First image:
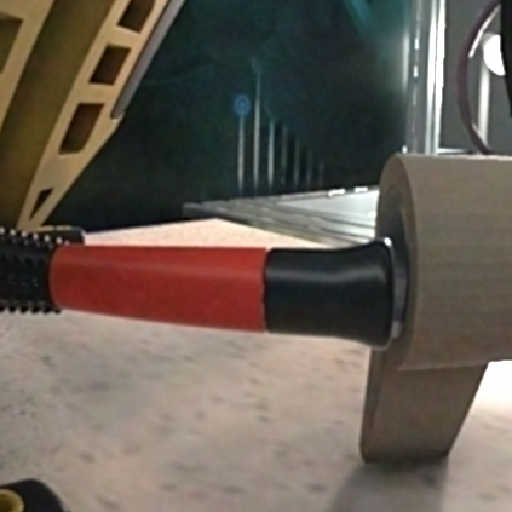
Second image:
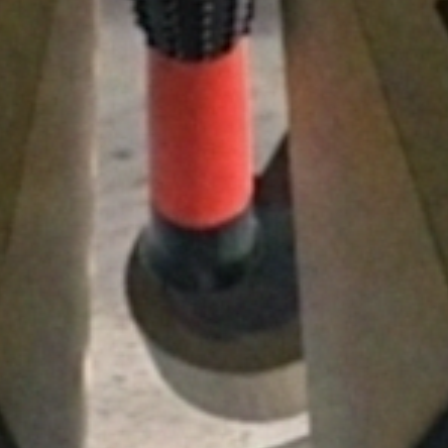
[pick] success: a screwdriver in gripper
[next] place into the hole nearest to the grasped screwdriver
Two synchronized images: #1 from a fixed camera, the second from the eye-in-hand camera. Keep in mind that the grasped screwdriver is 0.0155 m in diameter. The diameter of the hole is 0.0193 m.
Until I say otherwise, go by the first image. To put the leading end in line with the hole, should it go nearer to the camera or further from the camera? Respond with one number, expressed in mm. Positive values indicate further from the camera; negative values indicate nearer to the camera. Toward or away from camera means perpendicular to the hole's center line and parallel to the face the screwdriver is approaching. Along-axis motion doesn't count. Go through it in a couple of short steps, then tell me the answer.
The first image: leading end at (393, 294), hole at (391, 261)
The second image: leading end at (201, 250), hole at (246, 269)
Let g be the gap along the axis, d the offset away from the first image's camera, and s the offset downward in the first image
s ≈ 4.7 mm
In the first image it looks -0.1 mm out along the axis: 0.98 g + 0.2 d - 0.01 s = -0.1
In the second image it looks -4.9 mm across the axis (right is positive): 0.99 d - 0.12 s = -4.9
Solving: g = 0.8 mm, d = -4.4 mm
Final answer: 4.4
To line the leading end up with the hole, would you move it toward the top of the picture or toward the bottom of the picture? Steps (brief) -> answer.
Leading end at (393, 294), hole at (391, 261)
Gap along the axis ≈ 0.8 mm
Pushed straight in, it lands at (398, 294)
Its miss has a component of 32.7 px toward the bottom of the picture
Scale that way ≈ 7.0 px/mm
Offset = 32.7 / 7.0 = 4.7 mm
Final answer: up
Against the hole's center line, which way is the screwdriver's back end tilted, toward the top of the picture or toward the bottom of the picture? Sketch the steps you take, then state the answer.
Leading end at (393, 294)
50 mm back along its center line: (56, 276)
If it were straight, that would be at (39, 288)
The difference has a component of 12.9 px toward the top of the picture
At about 6.98 px/mm, that's 12.9 / 6.98 = 1.8 mm
Its back end leans asin(1.8 / 50) = 2° that way, so its leading end points toward the bottom of the picture
Final answer: up
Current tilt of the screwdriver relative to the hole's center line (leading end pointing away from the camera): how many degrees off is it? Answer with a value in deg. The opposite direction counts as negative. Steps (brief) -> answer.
If it were straight, the screwdriver would be seen about 78° from end-on
It's seen about 85° from end-on
Its back end leans 85 - 78 = 7° further from the camera, so its leading end points nearer to the camera
Final answer: -7
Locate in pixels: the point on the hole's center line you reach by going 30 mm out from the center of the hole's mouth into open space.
(184, 260)
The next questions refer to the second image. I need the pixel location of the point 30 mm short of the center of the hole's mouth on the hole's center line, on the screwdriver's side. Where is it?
(216, 152)
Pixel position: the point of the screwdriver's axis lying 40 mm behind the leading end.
(196, 76)
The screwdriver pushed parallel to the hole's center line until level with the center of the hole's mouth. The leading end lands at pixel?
(202, 252)
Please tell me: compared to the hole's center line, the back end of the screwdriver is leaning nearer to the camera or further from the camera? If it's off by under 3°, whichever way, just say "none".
none
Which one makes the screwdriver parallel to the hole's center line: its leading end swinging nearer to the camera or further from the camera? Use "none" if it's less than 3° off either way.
none
